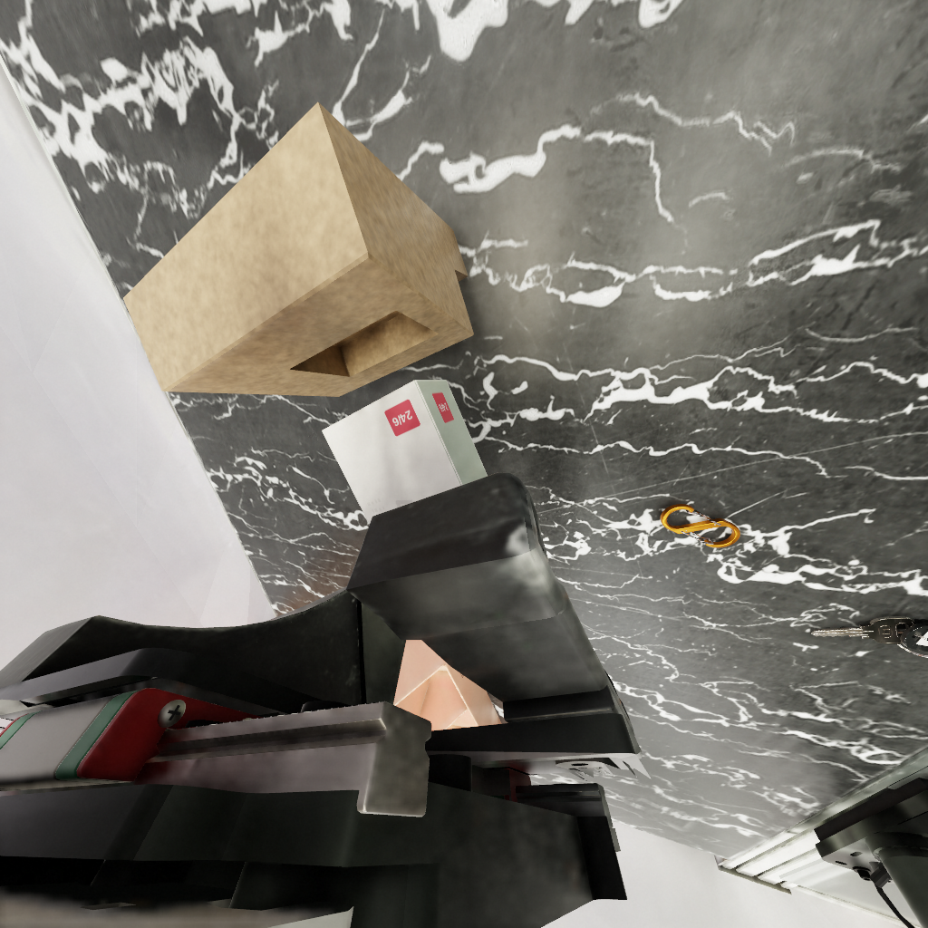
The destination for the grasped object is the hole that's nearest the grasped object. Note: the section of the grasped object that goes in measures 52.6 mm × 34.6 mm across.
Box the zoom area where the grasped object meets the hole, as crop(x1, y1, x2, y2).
crop(150, 260, 480, 590)
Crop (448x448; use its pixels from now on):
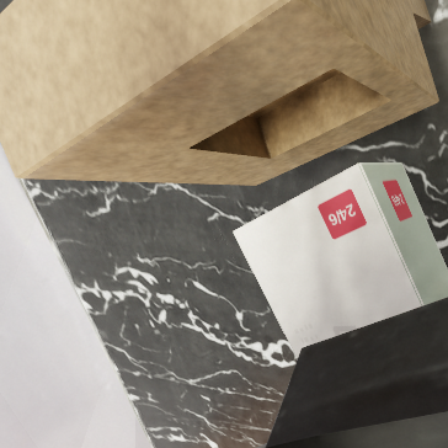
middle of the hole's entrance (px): (295, 123)
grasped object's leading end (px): (320, 195)
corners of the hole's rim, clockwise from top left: (188, 148), (333, 67), (391, 100), (270, 158)
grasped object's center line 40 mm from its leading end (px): (369, 298)
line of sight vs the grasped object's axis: 81 deg
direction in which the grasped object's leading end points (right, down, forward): [-0.40, -0.90, -0.14]

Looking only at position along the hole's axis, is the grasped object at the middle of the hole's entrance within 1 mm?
no
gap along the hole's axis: 21 mm
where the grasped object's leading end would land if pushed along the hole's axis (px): (299, 134)
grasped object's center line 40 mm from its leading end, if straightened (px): (357, 303)

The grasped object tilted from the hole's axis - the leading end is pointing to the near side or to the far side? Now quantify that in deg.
near side, 1 deg

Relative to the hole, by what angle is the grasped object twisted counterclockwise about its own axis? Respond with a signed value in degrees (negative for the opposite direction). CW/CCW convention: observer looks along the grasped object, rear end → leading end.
0

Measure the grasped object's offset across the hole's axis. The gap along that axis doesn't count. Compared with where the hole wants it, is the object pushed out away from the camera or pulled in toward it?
Pushed out

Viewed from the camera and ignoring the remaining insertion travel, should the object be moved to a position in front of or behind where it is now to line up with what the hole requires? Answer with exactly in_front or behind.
in_front

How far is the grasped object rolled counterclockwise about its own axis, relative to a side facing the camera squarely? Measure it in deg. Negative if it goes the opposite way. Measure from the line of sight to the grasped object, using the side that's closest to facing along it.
31
